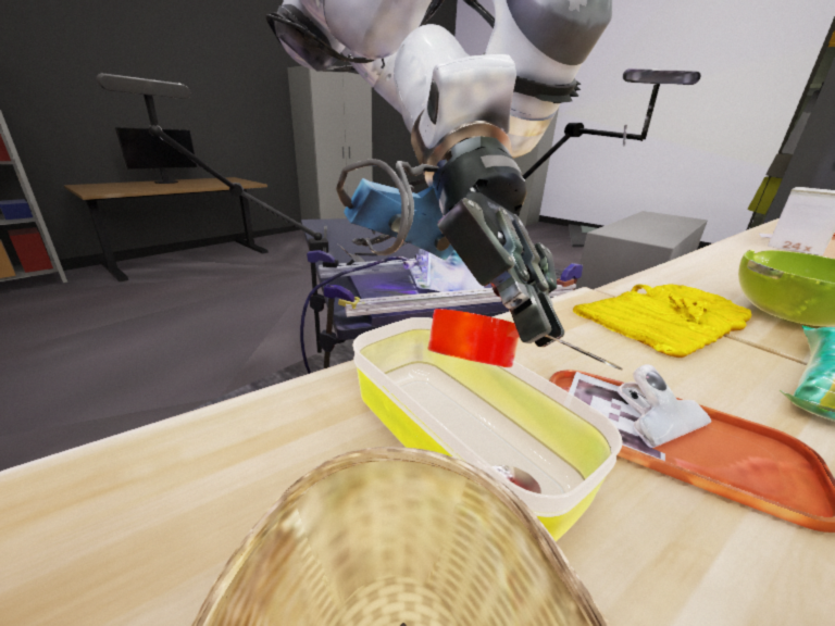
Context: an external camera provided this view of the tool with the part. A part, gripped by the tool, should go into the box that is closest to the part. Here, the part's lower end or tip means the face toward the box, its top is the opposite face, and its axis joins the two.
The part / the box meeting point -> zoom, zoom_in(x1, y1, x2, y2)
zoom_in(320, 146, 800, 626)
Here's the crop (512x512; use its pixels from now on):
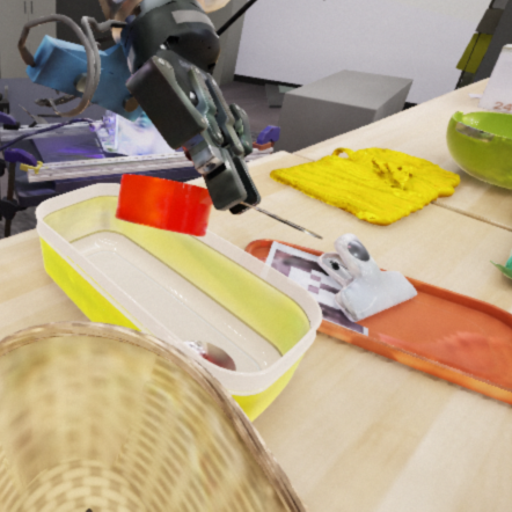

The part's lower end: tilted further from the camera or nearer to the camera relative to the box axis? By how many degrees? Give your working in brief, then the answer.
If it were straight, the part would be seen about 58° from end-on
It's seen about 88° from end-on
Its top leans 88 - 58 = 30° further from the camera, so its lower end points nearer to the camera
Answer: nearer, 30°

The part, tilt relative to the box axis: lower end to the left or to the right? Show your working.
Lower end at (159, 227)
30 mm back along its center line: (166, 190)
If it were straight, that would be at (163, 193)
The difference has a component of 2.8 px to the right
At about 1.32 px/mm, that's 2.8 / 1.32 = 2.1 mm
Its top leans asin(2.1 / 30) = 4° that way, so its lower end points to the left
Answer: left

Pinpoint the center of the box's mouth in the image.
(155, 248)

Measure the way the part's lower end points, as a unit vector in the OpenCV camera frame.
[-0.20, 0.98, -0.07]

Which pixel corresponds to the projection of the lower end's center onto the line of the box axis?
(158, 227)

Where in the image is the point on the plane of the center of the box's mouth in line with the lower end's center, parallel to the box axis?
(156, 248)
